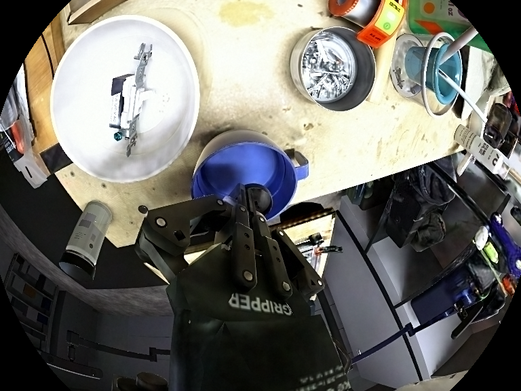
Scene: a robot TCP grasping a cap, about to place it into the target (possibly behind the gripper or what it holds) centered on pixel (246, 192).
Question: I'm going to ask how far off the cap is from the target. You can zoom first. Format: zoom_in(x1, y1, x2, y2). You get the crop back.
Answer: zoom_in(120, 50, 340, 270)
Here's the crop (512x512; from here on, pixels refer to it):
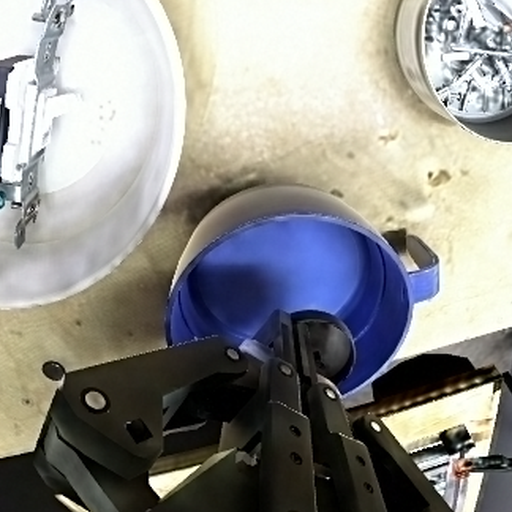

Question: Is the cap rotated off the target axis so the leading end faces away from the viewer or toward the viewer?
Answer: away

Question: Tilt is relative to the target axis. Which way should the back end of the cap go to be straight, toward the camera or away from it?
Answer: Away from the camera, by 7°.

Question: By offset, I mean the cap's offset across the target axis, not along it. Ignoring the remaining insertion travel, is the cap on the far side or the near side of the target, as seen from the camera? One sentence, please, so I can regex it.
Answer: It is on the far side.

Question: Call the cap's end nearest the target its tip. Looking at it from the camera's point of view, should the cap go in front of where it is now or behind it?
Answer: front
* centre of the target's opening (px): (293, 331)
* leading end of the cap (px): (307, 348)
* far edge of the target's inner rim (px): (313, 406)
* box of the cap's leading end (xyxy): [262, 309, 352, 383]
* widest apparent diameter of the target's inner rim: 241 px
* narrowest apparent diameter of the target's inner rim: 187 px
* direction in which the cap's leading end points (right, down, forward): [-0.12, -0.56, 0.82]
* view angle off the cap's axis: 36 deg
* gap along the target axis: 0.0065 m
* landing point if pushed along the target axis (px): (305, 338)
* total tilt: 8 deg
